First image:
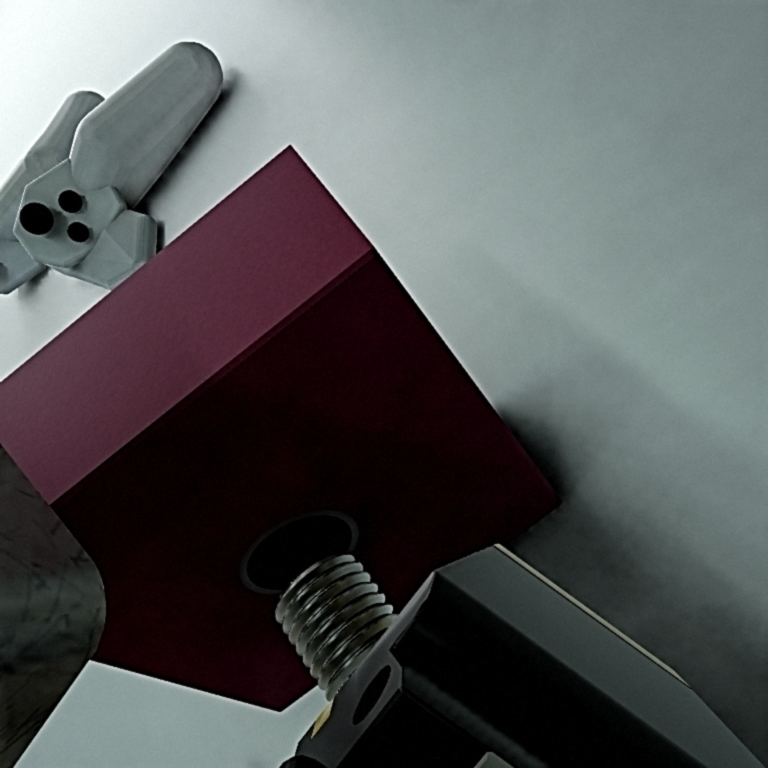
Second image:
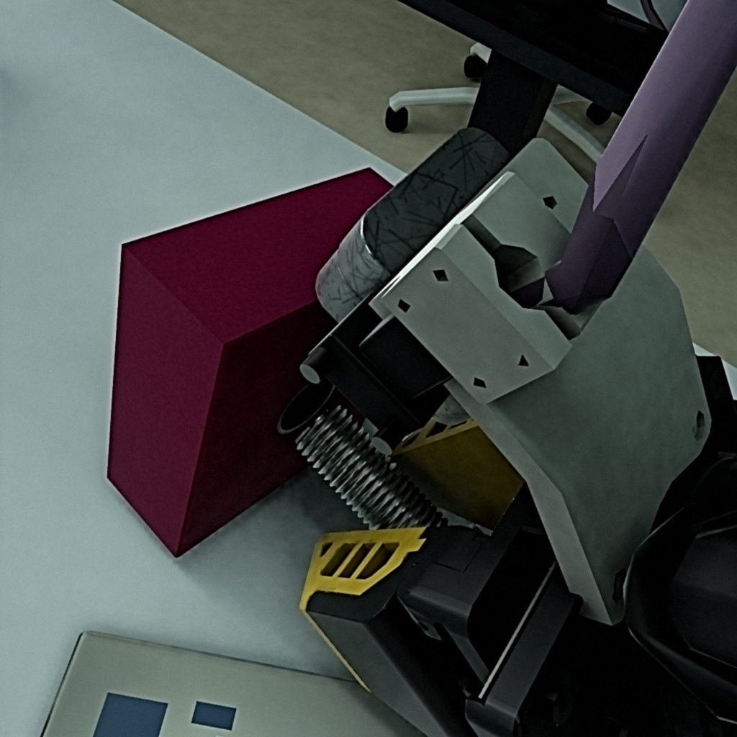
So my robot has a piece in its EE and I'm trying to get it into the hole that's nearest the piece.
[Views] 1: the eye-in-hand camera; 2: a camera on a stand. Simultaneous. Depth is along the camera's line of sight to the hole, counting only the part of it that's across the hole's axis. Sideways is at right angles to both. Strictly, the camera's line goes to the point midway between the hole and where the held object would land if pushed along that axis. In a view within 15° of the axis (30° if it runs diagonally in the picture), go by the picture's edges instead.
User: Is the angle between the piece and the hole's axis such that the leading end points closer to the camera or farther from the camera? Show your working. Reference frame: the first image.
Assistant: Leading end at (312, 582)
10 mm back along its center line: (341, 624)
If it were straight, that would be at (331, 625)
The difference has a component of 4.6 px farther from the camera
At about 2.54 px/mm, that's 4.6 / 2.54 = 1.8 mm
Its back end leans asin(1.8 / 10) = 10° that way, so its leading end points closer to the camera
=> closer

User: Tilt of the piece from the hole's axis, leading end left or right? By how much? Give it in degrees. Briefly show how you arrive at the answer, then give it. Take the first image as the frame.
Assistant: Leading end at (312, 582)
10 mm back along its center line: (341, 624)
If it were straight, that would be at (331, 625)
The difference has a component of 9.7 px right
At about 5.42 px/mm, that's 9.7 / 5.42 = 1.8 mm
Its back end leans asin(1.8 / 10) = 10° that way, so its leading end points left
=> 10 deg left

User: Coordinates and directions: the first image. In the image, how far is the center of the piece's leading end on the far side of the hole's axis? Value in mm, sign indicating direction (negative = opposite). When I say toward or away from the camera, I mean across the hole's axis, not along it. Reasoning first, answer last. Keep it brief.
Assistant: The first image: leading end at (312, 582), hole at (300, 553)
The second image: leading end at (315, 421), hole at (307, 403)
Let g be the gap along the axis, d the offset away from the first image's camera, and s the offset to the right in the first image
s ≈ -0.1 mm
In the first image it looks 6.1 mm out along the axis: 0.84 g + 0.55 d = 6.1
In the second image it looks 2.3 mm across the axis (down is positive): 0.86 d - 0.51 s = 2.3
Solving: g = 5.5 mm, d = 2.6 mm
=> 2.6
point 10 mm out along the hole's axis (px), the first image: (318, 594)
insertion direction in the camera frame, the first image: [-0.41, -0.62, 0.67]
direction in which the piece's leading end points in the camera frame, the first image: [-0.59, -0.65, 0.48]
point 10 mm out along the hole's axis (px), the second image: (330, 424)
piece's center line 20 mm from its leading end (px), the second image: (360, 470)
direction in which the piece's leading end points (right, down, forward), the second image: [-0.68, -0.73, 0.06]
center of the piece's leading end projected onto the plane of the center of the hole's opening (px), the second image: (303, 409)
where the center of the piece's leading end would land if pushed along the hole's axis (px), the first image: (303, 560)

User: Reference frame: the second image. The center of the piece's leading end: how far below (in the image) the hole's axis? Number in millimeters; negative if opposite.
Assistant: 2.3
